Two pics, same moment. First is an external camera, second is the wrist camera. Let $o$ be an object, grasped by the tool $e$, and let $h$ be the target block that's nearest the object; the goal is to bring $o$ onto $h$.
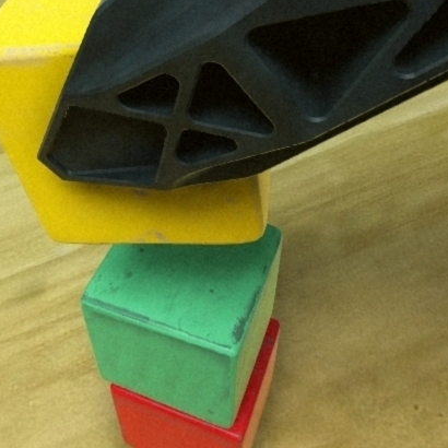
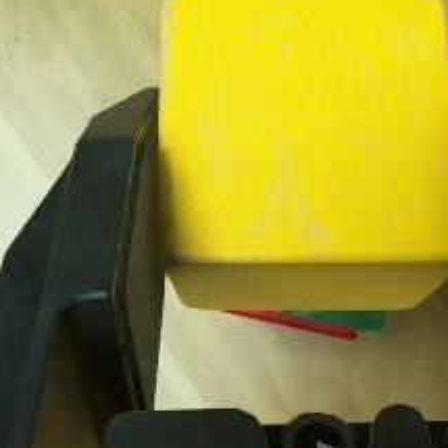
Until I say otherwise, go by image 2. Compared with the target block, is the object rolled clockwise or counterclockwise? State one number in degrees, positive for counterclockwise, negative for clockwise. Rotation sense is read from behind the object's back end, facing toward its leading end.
13
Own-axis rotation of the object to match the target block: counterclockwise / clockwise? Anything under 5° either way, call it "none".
Clockwise
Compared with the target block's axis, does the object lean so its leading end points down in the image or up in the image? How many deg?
9° down
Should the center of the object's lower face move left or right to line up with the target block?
Right
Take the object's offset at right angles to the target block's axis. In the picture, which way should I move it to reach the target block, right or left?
right
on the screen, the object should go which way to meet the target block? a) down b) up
a
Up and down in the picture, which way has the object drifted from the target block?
Up
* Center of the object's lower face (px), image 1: [170, 172]
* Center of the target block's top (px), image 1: [185, 260]
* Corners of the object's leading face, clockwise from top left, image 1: [103, 119], [276, 108], [266, 248], [47, 247]
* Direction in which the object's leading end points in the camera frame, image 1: [0.21, 0.73, 0.65]
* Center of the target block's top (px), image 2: [311, 226]
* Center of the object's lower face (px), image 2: [293, 200]
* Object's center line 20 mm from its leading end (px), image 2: [299, 163]
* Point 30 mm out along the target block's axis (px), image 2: [319, 209]
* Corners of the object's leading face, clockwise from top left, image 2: [184, 101], [397, 96], [415, 310], [181, 312]
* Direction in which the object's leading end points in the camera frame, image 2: [0.07, 0.32, 0.95]
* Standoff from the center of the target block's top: 34.6 mm
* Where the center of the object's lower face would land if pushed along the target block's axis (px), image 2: [289, 221]
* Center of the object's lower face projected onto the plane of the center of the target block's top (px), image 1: [177, 276]
